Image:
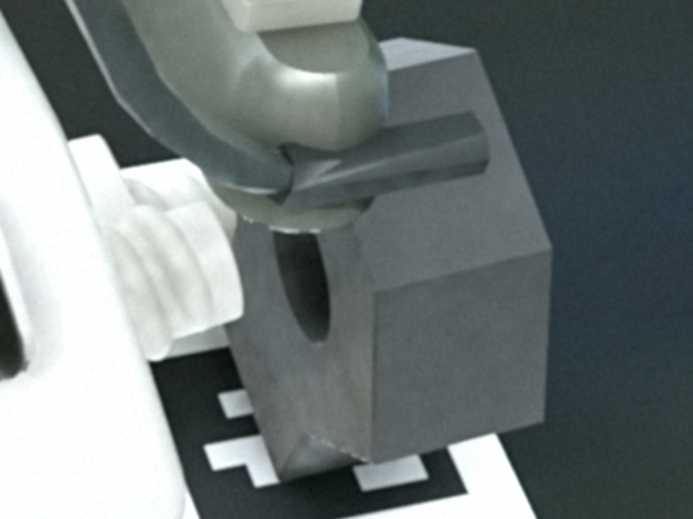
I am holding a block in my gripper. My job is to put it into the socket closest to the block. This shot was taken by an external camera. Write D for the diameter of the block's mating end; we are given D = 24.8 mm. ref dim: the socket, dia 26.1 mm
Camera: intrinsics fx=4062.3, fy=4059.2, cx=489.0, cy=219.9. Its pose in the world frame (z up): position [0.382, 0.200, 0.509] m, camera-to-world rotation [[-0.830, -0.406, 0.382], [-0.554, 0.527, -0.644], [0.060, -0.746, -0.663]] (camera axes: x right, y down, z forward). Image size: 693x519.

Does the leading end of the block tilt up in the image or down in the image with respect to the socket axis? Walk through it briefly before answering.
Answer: Leading end at [221, 258]
10 mm back along its center line: [164, 277]
If it were straight, that would be at [164, 272]
The difference has a component of 4.6 px down in the image
At about 6.13 px/mm, that's 4.6 / 6.13 = 0.8 mm
Its rear end leans asin(0.8 / 10) = 5° that way, so its leading end points up in the image
So: Up
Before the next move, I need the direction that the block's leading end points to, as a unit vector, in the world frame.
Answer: [-0.54, -0.84, 0.11]
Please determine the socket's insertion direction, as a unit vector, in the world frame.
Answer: [-0.54, -0.84, 0.00]
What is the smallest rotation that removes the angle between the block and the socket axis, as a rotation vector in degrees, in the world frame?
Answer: [5, -3, 0]
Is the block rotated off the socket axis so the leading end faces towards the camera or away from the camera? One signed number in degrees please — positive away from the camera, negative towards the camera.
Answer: -4
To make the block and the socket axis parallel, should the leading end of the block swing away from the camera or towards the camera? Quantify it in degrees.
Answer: 4 deg away
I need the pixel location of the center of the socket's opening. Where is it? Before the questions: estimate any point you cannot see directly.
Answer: [301, 268]
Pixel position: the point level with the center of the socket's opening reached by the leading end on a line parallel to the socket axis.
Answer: [295, 241]
